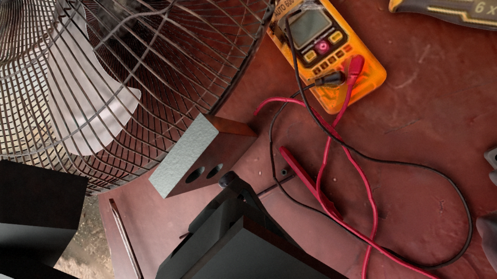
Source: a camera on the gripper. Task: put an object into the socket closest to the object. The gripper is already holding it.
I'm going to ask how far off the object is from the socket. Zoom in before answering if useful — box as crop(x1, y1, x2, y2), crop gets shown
crop(170, 140, 270, 240)
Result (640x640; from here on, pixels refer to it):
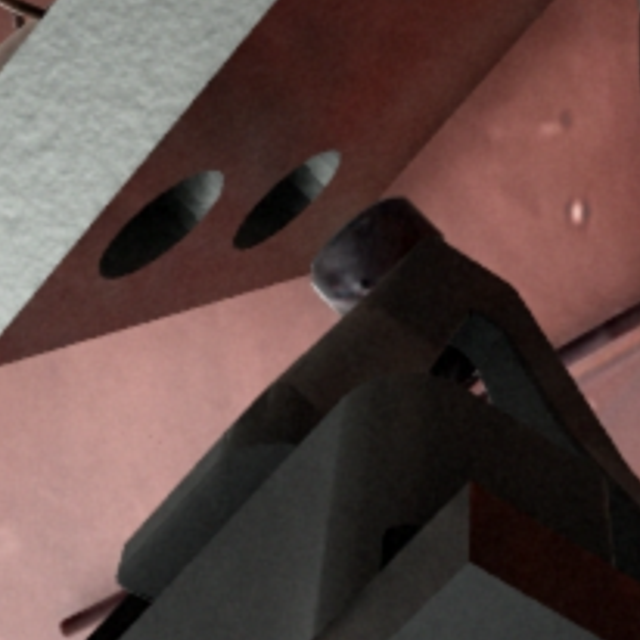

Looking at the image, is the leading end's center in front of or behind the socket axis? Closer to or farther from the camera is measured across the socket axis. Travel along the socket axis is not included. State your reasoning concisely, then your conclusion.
Leading end at (352, 233), socket at (287, 200)
Gap along the axis ≈ 11.8 mm
Pushed straight in, it lands at (293, 168)
Its miss has a component of 19.7 px toward the viewer
Scale that way ≈ 2.16 px/mm
Offset = 19.7 / 2.16 = 9.1 mm
Answer: in front

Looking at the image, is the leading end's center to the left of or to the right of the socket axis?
right

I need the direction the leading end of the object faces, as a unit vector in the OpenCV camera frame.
[-0.68, -0.68, 0.28]

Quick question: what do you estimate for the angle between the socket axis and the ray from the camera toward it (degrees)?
74°

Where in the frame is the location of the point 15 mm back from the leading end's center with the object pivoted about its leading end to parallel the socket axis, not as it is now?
(429, 319)
